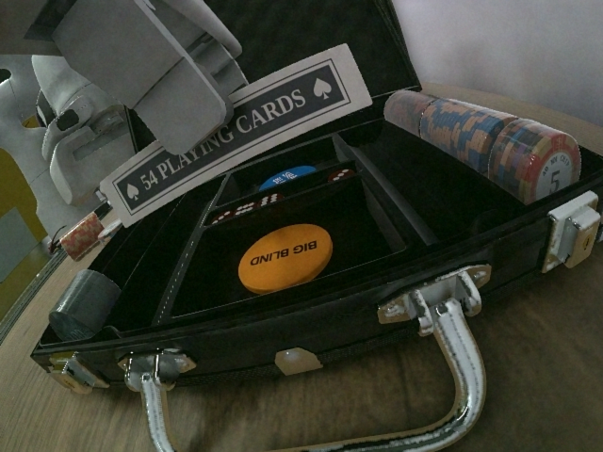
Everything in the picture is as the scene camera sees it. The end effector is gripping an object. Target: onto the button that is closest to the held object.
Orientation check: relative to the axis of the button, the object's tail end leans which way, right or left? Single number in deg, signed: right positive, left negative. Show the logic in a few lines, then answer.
Lower end at (247, 152)
10 mm back along its center line: (236, 130)
If it were straight, that would be at (237, 130)
The difference has a component of 1.4 px left
At about 2.58 px/mm, that's 1.4 / 2.58 = 0.5 mm
Its tail end leans asin(0.5 / 10) = 3° that way, so its lower end points right
Final answer: -3
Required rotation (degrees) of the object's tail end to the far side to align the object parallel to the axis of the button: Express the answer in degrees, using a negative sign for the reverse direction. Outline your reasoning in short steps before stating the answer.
If it were straight, the object would be seen about 79° from end-on
It's seen about 87° from end-on
Its tail end leans 87 - 79 = 8° to the far side, so its lower end points to the near side
Final answer: -8
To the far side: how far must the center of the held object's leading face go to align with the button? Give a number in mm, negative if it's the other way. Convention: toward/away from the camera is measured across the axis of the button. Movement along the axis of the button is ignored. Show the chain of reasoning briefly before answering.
Lower end at (247, 152), button at (282, 252)
Gap along the axis ≈ 52.1 mm
Pushed straight on, it lands at (293, 253)
Its miss has a component of 5.4 px to the near side
Scale that way ≈ 1.15 px/mm
Offset = 5.4 / 1.15 = 4.7 mm
Final answer: 4.7
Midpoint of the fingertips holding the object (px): (240, 126)
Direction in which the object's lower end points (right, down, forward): [0.42, 0.83, 0.37]
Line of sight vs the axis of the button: 57 deg
